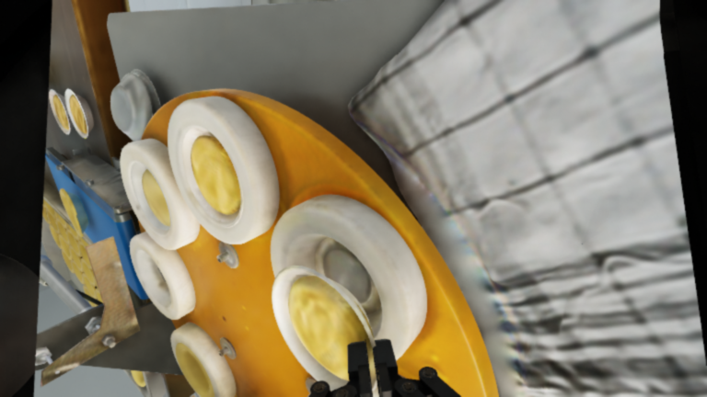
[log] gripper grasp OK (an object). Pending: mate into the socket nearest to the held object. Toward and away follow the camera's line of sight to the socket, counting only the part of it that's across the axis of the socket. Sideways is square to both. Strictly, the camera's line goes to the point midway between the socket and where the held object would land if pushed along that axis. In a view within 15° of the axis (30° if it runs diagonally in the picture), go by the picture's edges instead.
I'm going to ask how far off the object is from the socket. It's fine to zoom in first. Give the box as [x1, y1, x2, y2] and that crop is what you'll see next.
[220, 157, 460, 397]
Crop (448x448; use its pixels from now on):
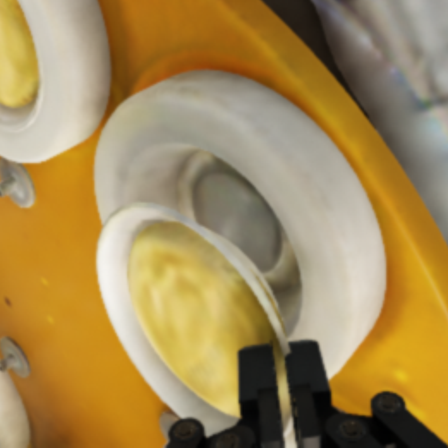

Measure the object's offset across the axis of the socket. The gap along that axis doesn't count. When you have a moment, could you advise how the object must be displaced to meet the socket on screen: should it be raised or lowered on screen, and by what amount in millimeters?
Raised, 14 mm

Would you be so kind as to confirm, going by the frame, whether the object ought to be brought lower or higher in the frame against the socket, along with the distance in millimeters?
Higher, 14 mm

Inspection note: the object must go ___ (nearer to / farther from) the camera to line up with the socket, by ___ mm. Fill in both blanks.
Farther from, 3 mm

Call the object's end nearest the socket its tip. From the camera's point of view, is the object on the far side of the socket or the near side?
The near side

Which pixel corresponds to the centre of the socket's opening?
[206, 249]

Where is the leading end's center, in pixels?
[219, 299]

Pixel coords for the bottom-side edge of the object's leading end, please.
[272, 372]

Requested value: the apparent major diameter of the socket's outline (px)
232 px

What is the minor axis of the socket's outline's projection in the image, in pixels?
136 px

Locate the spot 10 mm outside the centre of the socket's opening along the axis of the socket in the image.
[184, 266]

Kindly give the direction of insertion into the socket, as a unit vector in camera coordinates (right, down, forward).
[0.61, -0.32, 0.72]

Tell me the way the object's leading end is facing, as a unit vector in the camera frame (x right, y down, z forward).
[0.63, -0.31, 0.71]

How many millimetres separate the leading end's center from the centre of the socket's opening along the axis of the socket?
9 mm

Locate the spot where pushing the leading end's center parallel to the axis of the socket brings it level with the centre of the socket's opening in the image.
[239, 282]
